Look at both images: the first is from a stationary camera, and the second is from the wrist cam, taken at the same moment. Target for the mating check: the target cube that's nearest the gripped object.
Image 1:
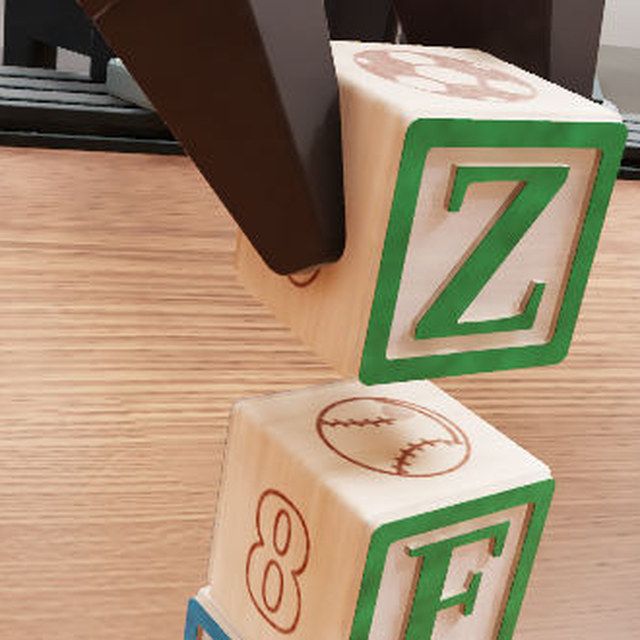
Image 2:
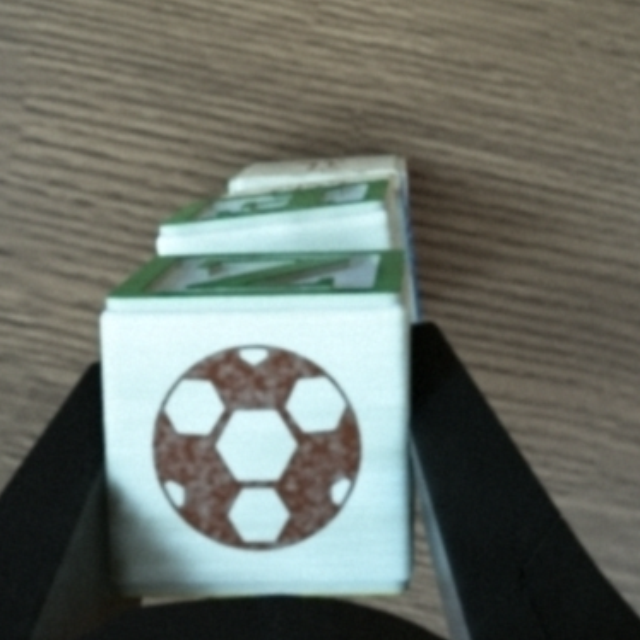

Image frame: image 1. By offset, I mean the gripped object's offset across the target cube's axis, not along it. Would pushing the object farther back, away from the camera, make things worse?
Yes
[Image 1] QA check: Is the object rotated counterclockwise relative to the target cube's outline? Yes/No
No
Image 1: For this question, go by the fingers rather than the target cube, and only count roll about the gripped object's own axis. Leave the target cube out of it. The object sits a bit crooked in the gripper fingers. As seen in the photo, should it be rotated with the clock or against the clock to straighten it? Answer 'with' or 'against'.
against
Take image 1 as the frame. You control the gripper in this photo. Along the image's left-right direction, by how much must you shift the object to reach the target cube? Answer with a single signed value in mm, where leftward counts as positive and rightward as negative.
-2.5 mm
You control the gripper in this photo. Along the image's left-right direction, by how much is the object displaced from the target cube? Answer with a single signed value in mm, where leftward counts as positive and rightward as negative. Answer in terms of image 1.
+2.5 mm
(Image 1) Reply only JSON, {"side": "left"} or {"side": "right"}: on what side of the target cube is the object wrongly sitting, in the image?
{"side": "left"}
